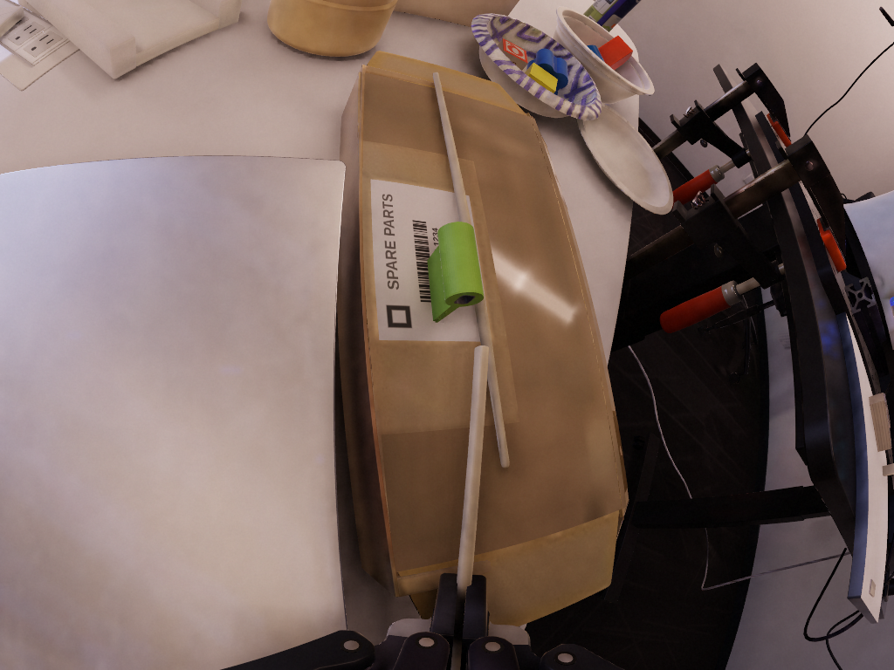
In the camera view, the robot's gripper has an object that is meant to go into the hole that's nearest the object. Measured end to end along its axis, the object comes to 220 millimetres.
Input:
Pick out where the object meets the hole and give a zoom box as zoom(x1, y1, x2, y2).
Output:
zoom(400, 270, 560, 430)
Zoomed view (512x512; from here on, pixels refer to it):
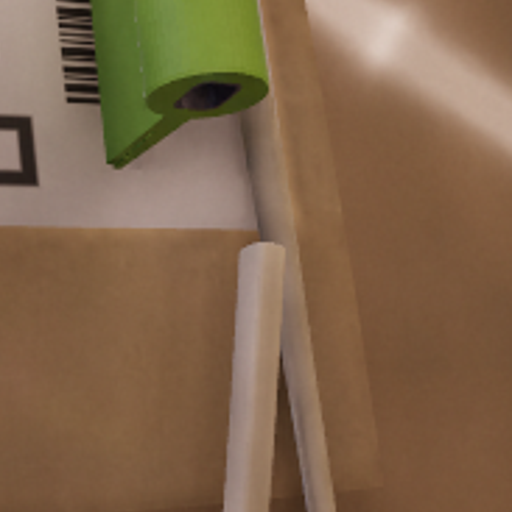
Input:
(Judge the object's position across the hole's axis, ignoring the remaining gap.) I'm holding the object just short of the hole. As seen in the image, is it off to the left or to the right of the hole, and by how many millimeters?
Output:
To the right, 3.8 mm
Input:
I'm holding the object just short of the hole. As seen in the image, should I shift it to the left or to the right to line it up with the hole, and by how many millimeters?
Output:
To the left, 3.8 mm
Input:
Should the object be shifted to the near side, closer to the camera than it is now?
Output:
Yes
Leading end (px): (262, 247)
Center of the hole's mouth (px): (207, 96)
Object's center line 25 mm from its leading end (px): (248, 479)
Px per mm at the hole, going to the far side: 3.3
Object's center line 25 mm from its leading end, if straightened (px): (291, 478)
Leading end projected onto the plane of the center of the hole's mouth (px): (242, 101)
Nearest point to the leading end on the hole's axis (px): (226, 245)
